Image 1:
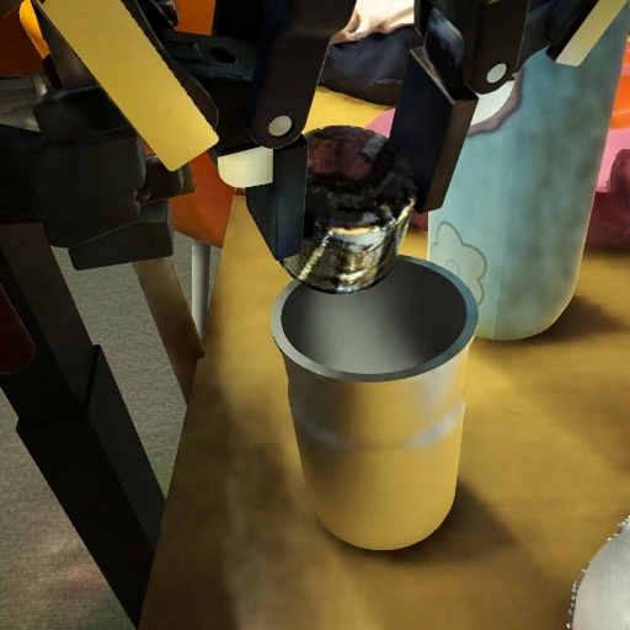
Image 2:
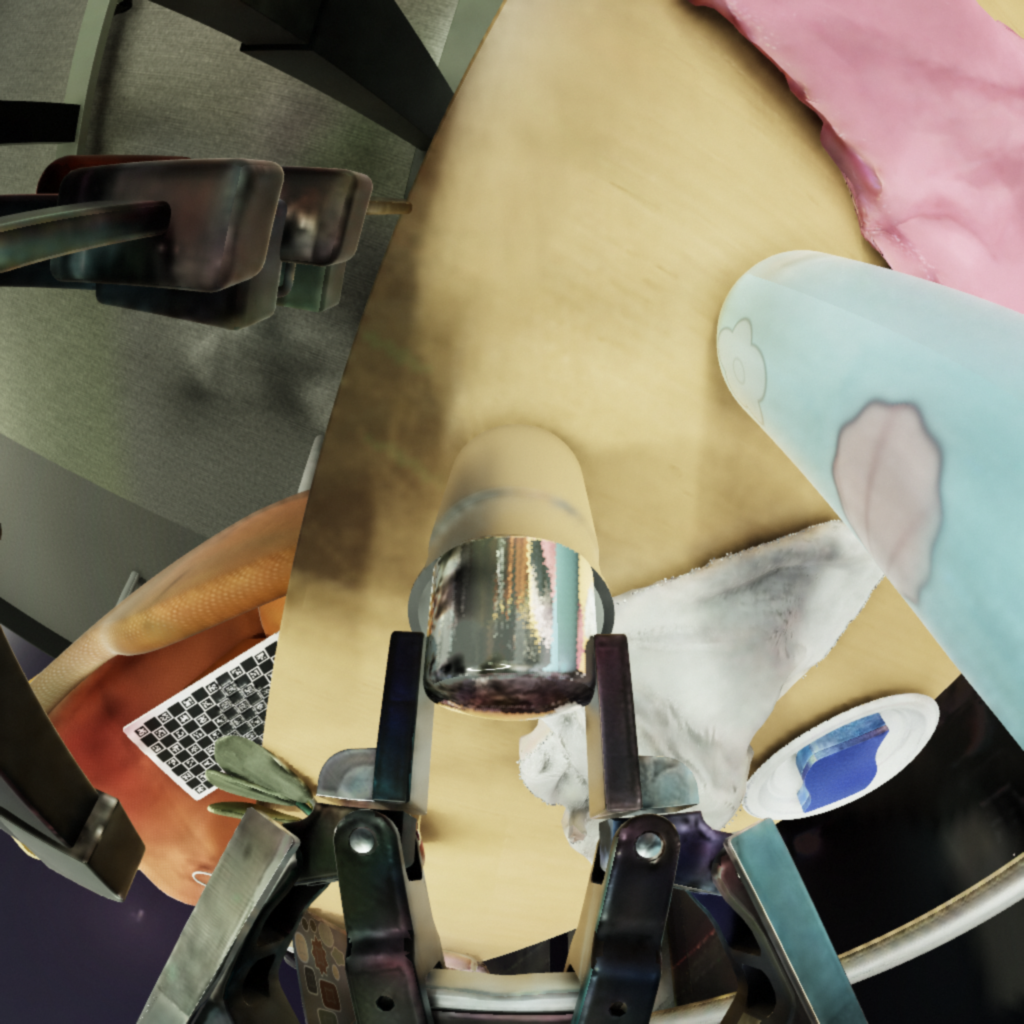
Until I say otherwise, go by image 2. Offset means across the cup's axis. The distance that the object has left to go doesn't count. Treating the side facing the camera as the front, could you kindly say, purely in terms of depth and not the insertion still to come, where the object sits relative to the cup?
In front of it
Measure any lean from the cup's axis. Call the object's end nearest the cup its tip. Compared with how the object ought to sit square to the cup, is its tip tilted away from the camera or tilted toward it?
Toward it
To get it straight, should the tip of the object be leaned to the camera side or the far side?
Lean it 22° to the far side.
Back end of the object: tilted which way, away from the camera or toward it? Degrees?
Away from the camera, 22°
